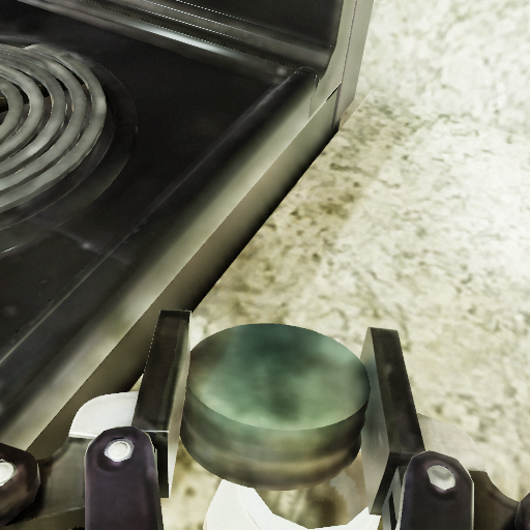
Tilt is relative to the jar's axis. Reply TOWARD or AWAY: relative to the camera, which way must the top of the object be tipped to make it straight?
TOWARD
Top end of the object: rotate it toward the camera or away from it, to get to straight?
Toward
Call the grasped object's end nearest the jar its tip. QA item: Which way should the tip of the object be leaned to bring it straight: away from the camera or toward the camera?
The tip should be leaned 24° away from the camera.
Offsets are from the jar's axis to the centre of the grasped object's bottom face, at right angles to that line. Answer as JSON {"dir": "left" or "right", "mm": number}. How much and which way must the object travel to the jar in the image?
{"dir": "right", "mm": 12.4}
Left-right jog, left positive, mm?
-12.4 mm
